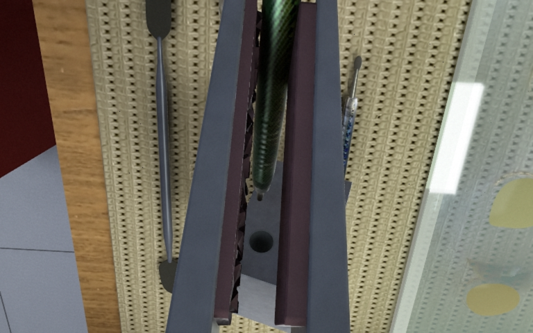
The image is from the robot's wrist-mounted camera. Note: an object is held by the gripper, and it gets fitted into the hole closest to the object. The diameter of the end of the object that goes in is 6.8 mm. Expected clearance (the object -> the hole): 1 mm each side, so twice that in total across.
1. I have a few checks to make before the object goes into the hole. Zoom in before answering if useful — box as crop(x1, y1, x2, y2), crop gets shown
crop(180, 110, 360, 290)
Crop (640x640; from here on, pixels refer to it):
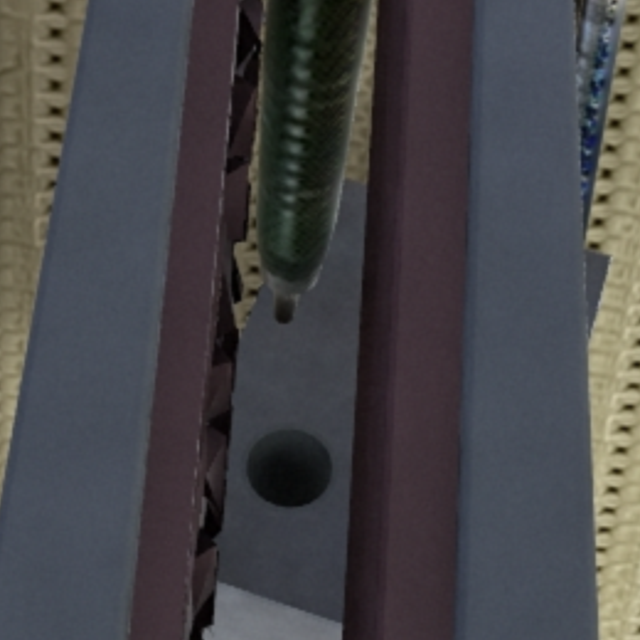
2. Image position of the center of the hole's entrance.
(289, 467)
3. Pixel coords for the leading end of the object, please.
(283, 317)
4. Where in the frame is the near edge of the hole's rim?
(286, 507)
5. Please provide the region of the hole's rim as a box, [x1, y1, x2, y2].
[246, 428, 332, 507]
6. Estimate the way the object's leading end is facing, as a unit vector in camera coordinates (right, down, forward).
[-0.06, 0.57, 0.82]
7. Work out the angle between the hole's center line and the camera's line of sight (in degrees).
26
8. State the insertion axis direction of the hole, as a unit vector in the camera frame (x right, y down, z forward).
[-0.04, 0.58, 0.82]
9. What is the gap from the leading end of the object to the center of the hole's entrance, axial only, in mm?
25.4
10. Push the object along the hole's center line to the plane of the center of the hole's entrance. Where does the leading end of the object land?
(275, 447)
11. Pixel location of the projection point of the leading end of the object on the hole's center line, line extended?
(299, 339)
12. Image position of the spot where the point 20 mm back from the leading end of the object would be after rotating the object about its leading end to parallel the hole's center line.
(291, 184)
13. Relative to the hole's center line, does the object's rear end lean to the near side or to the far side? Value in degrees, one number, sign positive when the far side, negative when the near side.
-1
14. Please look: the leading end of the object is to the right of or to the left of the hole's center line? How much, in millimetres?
1.5 mm left
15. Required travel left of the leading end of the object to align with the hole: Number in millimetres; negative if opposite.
-1.5
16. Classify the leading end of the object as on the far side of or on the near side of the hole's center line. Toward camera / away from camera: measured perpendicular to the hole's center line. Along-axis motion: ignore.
Far side
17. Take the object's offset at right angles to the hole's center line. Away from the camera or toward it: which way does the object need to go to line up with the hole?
toward
